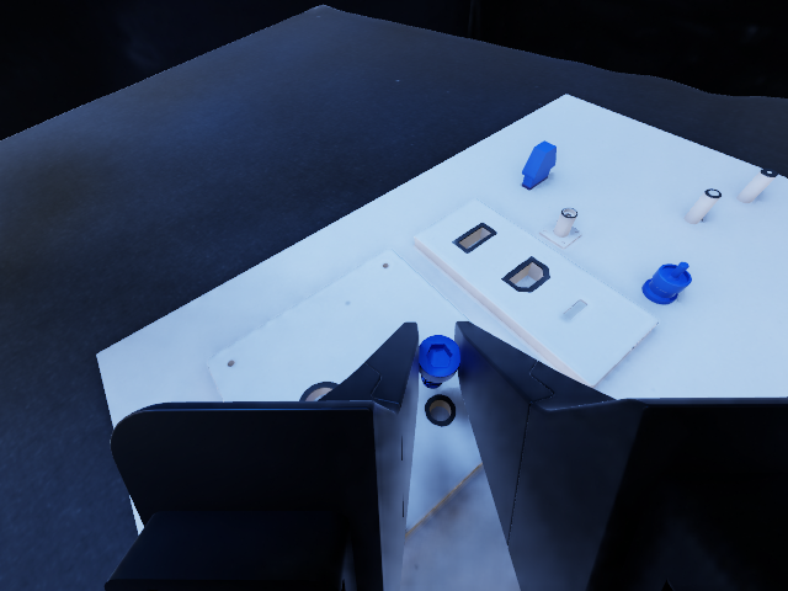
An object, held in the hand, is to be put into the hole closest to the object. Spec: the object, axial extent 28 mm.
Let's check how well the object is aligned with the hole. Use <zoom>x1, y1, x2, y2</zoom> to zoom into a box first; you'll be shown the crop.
<zoom>360, 300, 500, 440</zoom>
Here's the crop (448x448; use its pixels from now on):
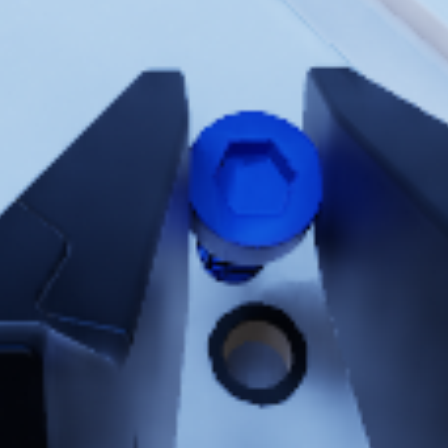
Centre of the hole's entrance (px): [257, 352]
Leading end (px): [232, 247]
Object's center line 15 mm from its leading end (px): [241, 213]
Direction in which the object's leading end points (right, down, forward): [0.04, 0.45, 0.89]
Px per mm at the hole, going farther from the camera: 8.0
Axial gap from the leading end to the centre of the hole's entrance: 22 mm
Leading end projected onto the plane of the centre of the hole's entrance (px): [230, 311]
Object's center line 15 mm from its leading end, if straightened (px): [234, 191]
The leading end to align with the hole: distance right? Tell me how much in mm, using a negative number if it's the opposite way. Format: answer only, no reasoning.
4
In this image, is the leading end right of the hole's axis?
No
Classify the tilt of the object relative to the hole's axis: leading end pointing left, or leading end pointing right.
Left
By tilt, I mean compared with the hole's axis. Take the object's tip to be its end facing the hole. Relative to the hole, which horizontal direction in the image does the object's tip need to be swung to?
Right
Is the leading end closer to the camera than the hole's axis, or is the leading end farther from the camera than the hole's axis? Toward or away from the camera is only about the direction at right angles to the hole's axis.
Farther
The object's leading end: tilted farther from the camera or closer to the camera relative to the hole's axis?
Farther
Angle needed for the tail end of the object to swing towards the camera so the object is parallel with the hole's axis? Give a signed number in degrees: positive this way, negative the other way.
-8
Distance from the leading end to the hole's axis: 6 mm
